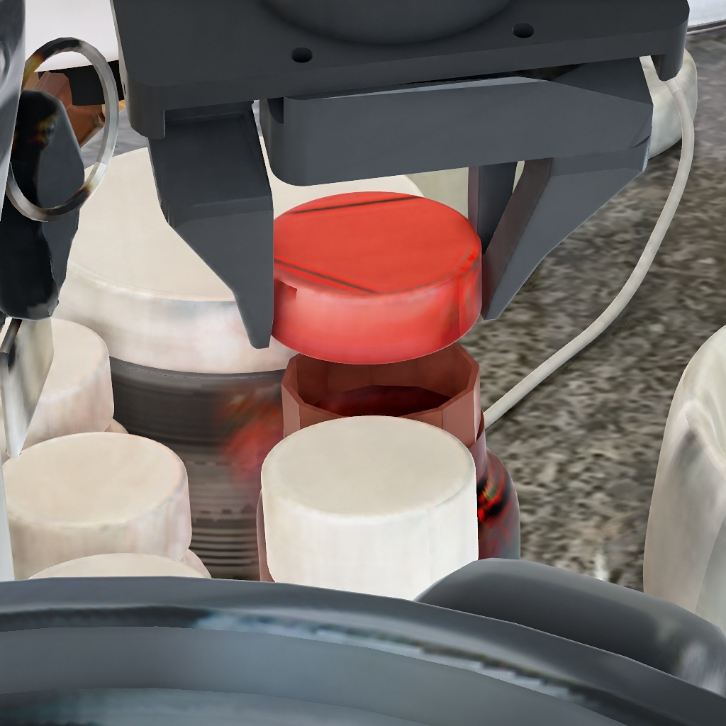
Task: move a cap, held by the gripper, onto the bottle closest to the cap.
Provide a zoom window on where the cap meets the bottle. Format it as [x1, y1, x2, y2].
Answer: [120, 210, 470, 560]
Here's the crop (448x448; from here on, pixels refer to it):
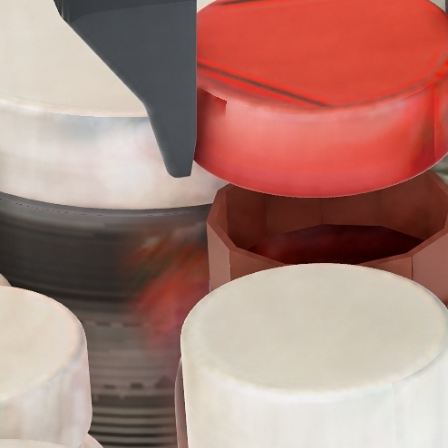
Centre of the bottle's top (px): (333,209)
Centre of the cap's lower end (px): (320,127)
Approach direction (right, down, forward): [0.04, 0.88, 0.47]
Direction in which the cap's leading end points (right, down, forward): [0.03, 0.86, 0.52]
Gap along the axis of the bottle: 9 mm
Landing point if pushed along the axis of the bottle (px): (322,177)

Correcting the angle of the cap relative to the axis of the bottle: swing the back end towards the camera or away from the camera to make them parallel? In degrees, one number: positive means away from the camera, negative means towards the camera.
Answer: 3

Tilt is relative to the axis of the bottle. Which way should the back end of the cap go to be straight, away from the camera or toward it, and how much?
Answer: Away from the camera, 3 degrees.

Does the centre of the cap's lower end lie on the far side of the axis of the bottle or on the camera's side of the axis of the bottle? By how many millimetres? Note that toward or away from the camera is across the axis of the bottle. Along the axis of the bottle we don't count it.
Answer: 11 mm to the far side

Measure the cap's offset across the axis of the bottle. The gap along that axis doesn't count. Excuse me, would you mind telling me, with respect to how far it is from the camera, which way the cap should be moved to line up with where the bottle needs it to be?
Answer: Nearer the camera

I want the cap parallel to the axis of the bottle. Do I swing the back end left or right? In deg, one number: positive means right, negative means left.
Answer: 0

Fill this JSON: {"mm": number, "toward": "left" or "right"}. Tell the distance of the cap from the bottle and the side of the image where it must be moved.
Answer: {"mm": 2, "toward": "right"}

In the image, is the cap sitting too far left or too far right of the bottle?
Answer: Left
